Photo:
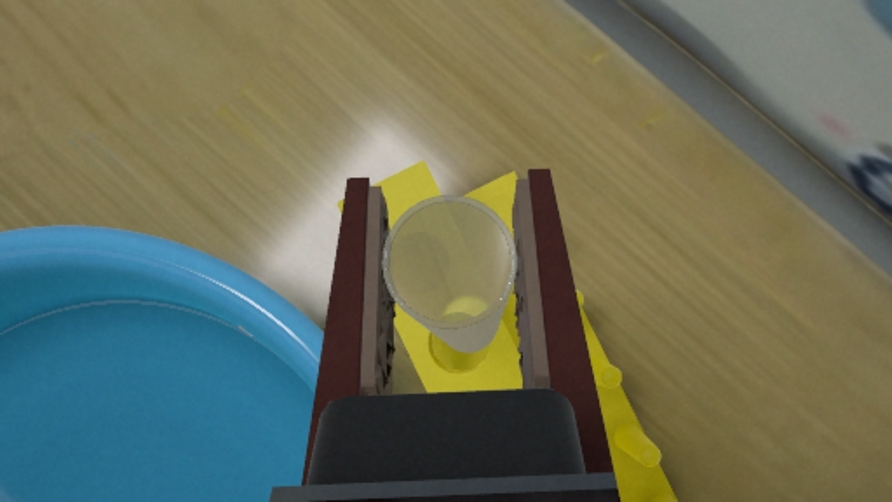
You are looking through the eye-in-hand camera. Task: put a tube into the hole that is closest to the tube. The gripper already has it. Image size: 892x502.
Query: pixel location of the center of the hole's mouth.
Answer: (458, 343)
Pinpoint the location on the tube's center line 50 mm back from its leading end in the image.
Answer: (466, 316)
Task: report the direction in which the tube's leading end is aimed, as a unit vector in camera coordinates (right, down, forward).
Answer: [0.04, 0.12, 0.99]
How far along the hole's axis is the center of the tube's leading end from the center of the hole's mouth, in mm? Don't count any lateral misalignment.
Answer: Can't tell exactly when looking along the axis: about 0 to 30 mm. A side view would settle it.
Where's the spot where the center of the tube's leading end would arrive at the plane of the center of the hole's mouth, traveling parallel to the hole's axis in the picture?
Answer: (470, 324)
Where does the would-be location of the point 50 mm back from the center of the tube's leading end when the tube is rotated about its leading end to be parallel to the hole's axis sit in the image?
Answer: (464, 323)
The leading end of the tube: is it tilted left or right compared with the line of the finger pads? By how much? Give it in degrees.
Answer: 0 deg
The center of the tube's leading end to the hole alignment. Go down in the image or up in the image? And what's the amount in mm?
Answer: down, 7 mm
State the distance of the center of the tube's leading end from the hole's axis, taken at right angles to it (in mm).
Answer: 8 mm
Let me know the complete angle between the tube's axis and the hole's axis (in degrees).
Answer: 3 deg
